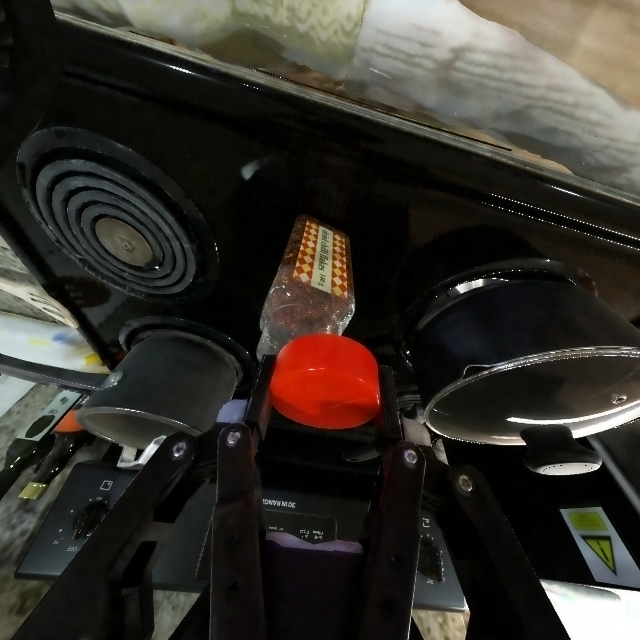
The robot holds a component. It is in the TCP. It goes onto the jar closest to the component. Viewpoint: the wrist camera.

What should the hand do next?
Tilt the component's tail end 4° away from the viewer, pivoting on its leading end. Shift the component 17.0 mm to the left and 5.6 mm away from the viewer. Then guide it straight on.
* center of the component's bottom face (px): (326, 368)
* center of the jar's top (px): (297, 360)
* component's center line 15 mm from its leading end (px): (324, 392)
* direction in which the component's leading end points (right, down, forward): [0.10, -0.65, 0.75]
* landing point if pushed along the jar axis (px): (326, 358)
